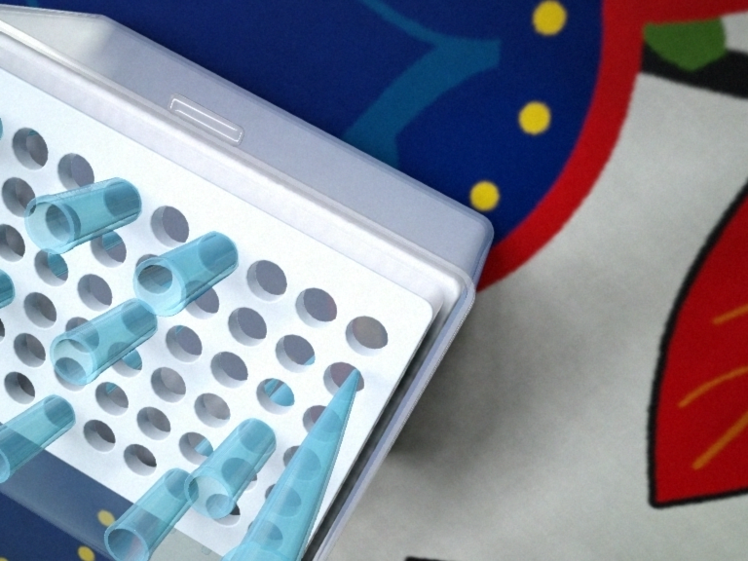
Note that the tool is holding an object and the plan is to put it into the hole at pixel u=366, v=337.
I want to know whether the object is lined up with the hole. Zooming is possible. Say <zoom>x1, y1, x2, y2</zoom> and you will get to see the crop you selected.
<zoom>230, 300, 430, 500</zoom>
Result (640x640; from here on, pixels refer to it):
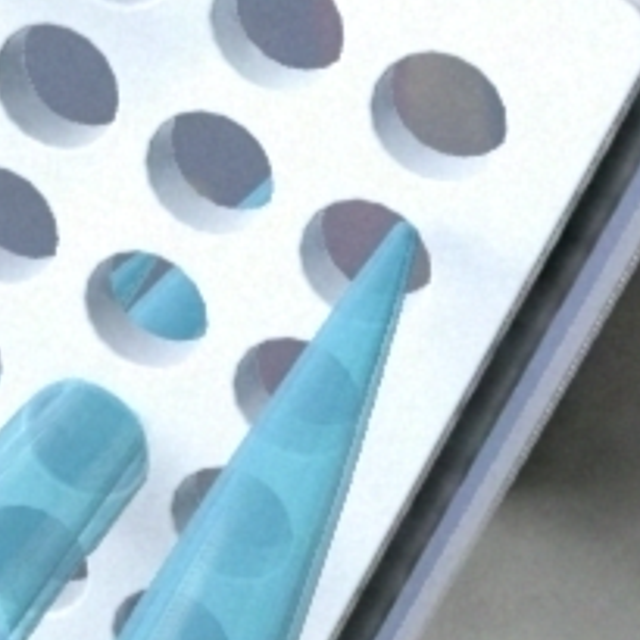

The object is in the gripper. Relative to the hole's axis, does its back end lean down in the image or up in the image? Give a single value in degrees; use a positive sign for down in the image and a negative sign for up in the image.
-1

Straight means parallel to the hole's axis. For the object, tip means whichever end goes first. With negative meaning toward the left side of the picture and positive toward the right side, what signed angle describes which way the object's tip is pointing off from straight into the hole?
-5°

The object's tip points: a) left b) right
a

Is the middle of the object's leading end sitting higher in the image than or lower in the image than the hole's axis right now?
lower

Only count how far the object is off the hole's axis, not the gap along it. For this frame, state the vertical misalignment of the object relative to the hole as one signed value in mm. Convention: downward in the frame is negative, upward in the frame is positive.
-6 mm

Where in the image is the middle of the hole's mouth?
(438, 119)

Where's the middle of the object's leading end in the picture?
(406, 233)

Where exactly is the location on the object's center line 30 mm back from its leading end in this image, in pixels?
(265, 527)

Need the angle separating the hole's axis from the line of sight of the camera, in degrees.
28°

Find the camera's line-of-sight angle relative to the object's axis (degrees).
28°

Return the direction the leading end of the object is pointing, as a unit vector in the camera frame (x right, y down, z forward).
[0.18, -0.30, 0.94]

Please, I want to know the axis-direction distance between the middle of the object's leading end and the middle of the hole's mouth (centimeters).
0.2 cm

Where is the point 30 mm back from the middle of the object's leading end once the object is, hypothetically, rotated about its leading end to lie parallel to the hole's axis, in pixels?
(204, 531)

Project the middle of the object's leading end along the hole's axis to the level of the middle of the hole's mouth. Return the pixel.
(418, 214)
